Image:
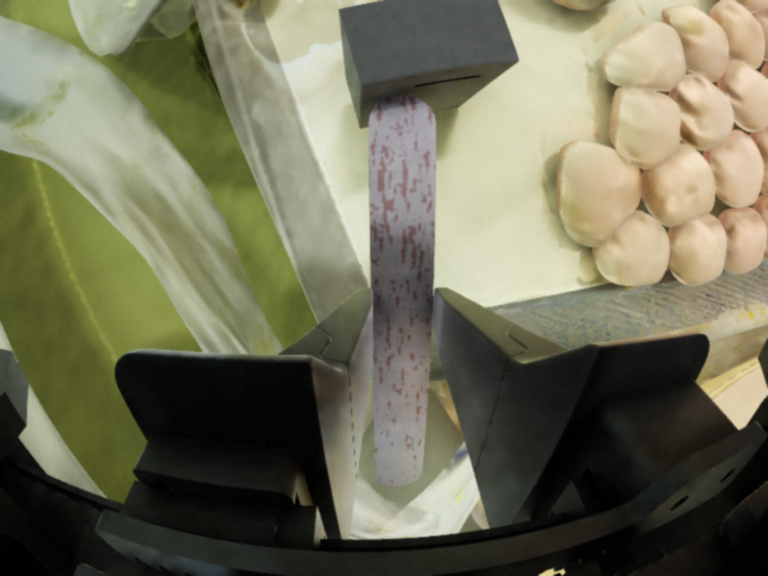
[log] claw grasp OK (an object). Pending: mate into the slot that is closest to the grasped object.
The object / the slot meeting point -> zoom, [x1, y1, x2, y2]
[230, 30, 550, 350]
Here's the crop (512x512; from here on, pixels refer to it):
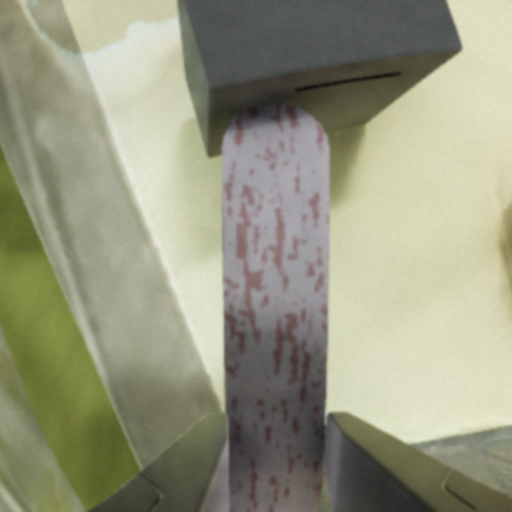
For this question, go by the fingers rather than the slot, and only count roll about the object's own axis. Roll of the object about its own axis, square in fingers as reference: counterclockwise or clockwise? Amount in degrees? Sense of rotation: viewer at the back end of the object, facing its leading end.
4 deg clockwise
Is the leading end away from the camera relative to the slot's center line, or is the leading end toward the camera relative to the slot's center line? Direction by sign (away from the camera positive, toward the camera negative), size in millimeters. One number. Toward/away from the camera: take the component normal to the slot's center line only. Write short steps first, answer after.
Leading end at (275, 105), slot at (349, 80)
Gap along the axis ≈ 1.2 mm
Pushed straight in, it lands at (274, 99)
Its miss has a component of 0.1 px away from the camera
Scale that way ≈ 1.28 px/mm
Offset = 0.1 / 1.28 = 0.1 mm
=> +0.1
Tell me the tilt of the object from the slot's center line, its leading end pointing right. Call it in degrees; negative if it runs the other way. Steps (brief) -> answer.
Leading end at (275, 105)
50 mm back along its center line: (276, 367)
If it were straight, that would be at (341, 359)
The difference has a component of 64.0 px left
At about 5.17 px/mm, that's 64.0 / 5.17 = 12.4 mm
Its back end leans asin(12.4 / 50) = 14° that way, so its leading end points right
=> +14
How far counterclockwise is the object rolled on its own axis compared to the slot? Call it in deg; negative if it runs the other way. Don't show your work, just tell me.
-2
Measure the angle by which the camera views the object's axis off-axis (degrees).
76
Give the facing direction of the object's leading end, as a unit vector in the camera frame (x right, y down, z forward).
[-0.01, -0.95, -0.30]
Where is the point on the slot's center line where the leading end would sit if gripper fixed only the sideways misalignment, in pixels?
(351, 86)
